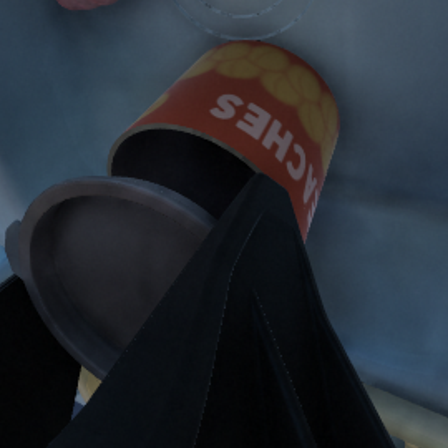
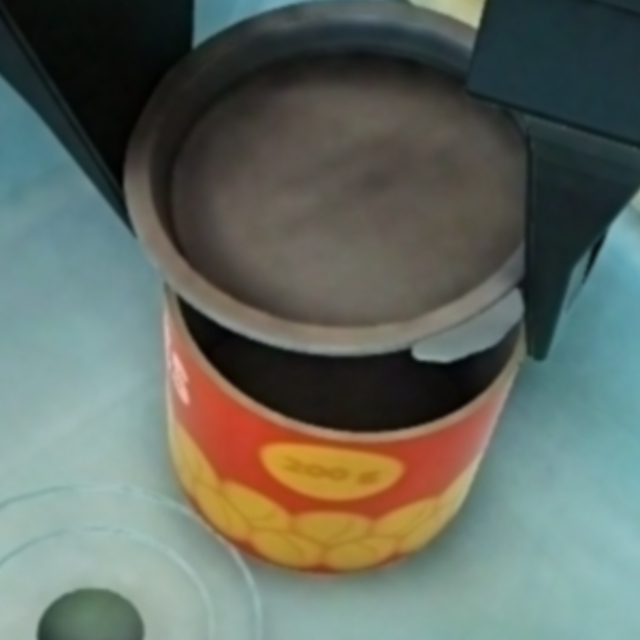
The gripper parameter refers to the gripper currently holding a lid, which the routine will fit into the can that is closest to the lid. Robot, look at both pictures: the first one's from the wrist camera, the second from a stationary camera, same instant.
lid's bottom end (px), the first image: [148, 279]
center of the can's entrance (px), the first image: [194, 211]
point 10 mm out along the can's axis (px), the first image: [178, 237]
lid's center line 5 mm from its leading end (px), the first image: [139, 294]
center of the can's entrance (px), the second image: [355, 283]
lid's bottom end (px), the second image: [356, 195]
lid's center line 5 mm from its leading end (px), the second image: [353, 175]
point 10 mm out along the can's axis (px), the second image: [362, 249]
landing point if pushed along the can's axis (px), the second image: [339, 289]
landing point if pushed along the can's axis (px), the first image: [194, 204]
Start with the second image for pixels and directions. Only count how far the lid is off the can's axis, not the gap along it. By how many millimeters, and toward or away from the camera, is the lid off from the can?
1.9 mm toward the camera.
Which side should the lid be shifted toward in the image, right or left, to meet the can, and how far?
Right, 2.5 mm
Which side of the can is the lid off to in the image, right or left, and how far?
Left, 2.5 mm
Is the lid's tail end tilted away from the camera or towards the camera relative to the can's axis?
towards
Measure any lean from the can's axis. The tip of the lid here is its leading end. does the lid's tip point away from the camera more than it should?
yes
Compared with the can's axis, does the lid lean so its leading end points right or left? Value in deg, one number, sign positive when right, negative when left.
+12
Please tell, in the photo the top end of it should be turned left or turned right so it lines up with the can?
right
